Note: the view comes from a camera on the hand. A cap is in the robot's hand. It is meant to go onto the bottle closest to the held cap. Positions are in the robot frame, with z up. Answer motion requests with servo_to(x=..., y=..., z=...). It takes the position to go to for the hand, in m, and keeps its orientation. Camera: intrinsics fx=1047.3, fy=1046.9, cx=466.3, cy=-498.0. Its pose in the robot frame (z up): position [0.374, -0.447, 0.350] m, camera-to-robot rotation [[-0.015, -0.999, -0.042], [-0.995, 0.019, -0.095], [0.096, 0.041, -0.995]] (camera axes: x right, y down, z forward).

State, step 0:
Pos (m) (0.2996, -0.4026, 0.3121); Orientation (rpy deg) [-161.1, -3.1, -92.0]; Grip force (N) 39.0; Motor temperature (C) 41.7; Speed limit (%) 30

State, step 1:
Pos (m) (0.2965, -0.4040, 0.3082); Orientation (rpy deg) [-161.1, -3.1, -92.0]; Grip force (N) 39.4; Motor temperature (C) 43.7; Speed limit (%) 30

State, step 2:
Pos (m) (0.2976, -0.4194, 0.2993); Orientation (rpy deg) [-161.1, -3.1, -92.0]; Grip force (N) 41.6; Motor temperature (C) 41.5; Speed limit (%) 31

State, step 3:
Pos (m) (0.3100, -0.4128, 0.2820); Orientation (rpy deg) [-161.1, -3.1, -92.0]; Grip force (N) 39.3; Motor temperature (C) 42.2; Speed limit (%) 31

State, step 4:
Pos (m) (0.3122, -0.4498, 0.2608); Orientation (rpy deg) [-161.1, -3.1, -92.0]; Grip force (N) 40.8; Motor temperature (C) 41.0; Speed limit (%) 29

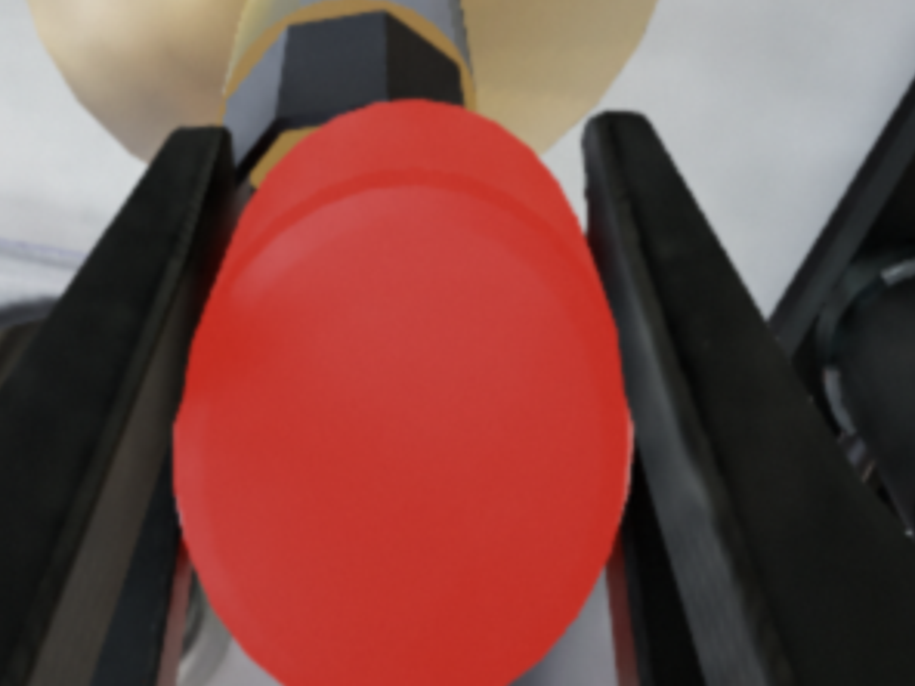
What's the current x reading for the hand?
0.3122
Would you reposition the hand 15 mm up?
servo_to(x=0.3122, y=-0.4498, z=0.2758)
